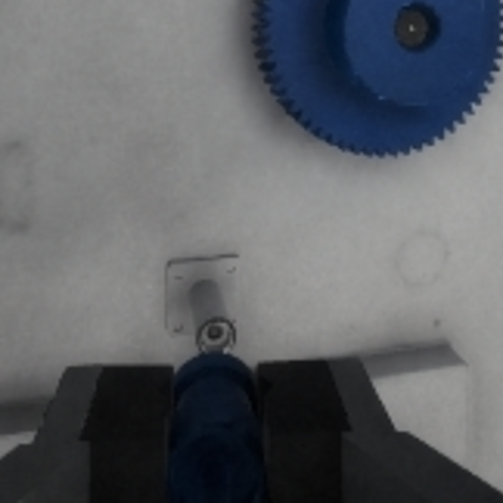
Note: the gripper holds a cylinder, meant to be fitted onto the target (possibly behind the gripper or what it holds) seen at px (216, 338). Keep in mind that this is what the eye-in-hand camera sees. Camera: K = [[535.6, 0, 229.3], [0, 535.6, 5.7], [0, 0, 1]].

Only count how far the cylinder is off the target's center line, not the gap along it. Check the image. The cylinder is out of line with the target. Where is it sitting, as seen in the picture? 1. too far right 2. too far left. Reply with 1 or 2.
2

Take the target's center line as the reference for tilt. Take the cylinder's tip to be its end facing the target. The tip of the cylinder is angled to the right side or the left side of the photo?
It is angled to the right side.

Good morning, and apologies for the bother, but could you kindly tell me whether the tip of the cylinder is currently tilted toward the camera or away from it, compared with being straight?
Away

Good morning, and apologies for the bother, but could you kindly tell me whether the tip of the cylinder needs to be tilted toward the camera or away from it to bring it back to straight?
Toward

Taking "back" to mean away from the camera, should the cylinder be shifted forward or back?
back
